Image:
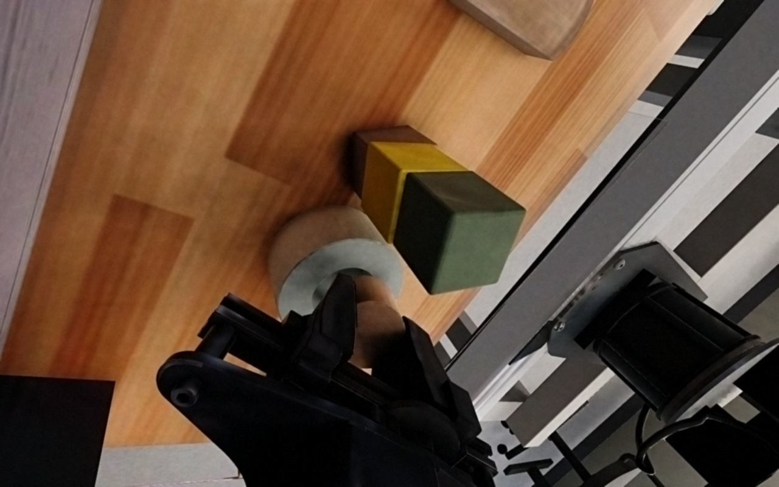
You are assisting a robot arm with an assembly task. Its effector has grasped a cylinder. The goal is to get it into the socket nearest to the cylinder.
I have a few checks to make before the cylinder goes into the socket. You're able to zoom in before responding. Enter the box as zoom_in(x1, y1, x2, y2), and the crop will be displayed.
zoom_in(270, 210, 450, 390)
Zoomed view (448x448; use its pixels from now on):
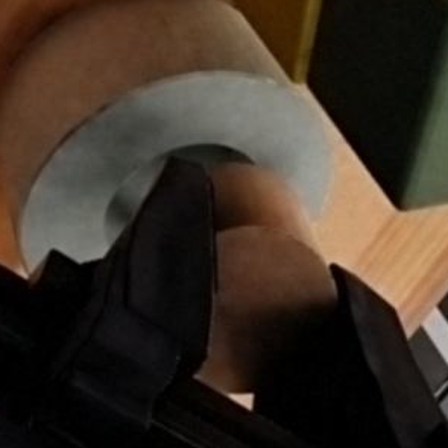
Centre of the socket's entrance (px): (186, 210)
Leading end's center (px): (231, 235)
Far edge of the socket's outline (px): (211, 259)
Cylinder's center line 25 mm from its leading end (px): (242, 303)
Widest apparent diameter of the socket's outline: 168 px
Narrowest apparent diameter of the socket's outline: 116 px
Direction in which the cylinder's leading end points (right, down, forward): [-0.14, -0.25, 0.96]
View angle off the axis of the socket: 46°
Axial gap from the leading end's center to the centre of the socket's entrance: 9.7 mm
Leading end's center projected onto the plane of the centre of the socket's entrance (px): (214, 201)
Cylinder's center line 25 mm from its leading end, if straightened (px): (285, 339)

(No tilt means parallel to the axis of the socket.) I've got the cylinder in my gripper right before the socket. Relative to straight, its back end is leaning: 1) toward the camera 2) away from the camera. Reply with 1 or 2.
1

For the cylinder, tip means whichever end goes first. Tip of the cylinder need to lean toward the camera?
Yes

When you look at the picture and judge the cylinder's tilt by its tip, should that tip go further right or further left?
The tip should go further left.

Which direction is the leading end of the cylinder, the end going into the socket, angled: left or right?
right

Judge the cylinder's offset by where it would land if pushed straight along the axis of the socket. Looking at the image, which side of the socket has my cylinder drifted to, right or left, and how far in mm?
Right, 5.3 mm
